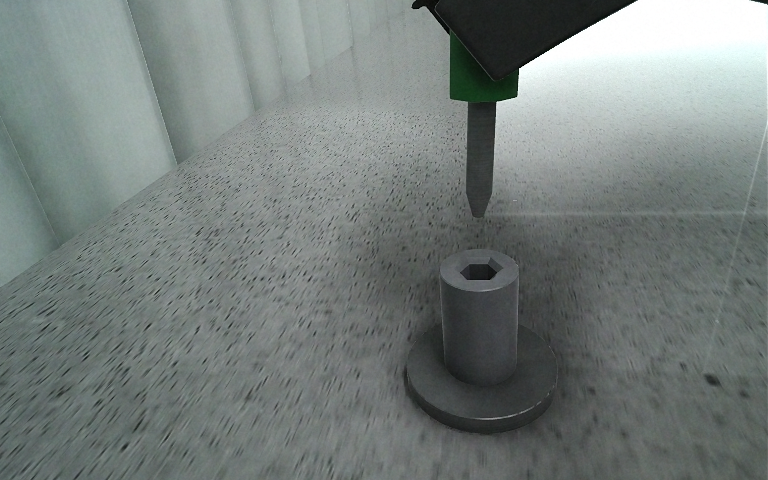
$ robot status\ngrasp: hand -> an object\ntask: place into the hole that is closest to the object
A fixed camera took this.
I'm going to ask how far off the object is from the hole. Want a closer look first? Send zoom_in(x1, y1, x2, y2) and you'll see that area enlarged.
zoom_in(340, 30, 600, 290)
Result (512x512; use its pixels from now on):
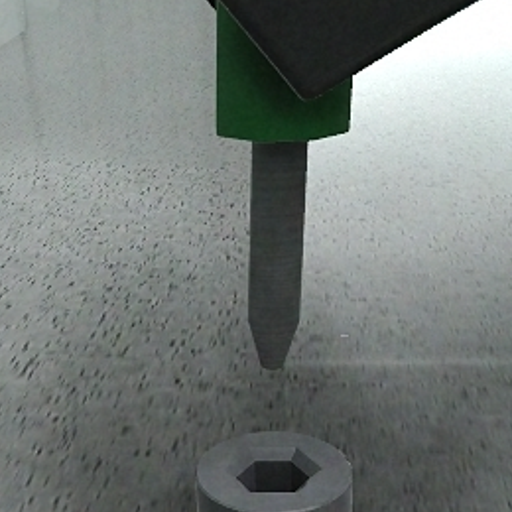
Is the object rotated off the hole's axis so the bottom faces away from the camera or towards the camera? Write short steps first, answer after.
If it were straight, the object would be seen about 63° from end-on
It's seen about 67° from end-on
Its back end leans 67 - 63 = 4° away from the camera, so its bottom points towards the camera
So: towards
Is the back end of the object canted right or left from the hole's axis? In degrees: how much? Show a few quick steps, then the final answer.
Bottom at (271, 366)
30 mm back along its center line: (279, 146)
If it were straight, that would be at (268, 150)
The difference has a component of 11.9 px right
At about 8.14 px/mm, that's 11.9 / 8.14 = 1.5 mm
Its back end leans asin(1.5 / 30) = 3° that way, so its bottom points left
So: 3 deg right
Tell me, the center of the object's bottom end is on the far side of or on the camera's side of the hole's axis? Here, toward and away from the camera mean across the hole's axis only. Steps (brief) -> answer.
Bottom at (271, 366), hole at (272, 469)
Gap along the axis ≈ 14.4 mm
Pushed straight in, it lands at (273, 455)
Its miss has a component of 13.5 px away from the camera
Scale that way ≈ 3.68 px/mm
Offset = 13.5 / 3.68 = 3.7 mm
So: far side
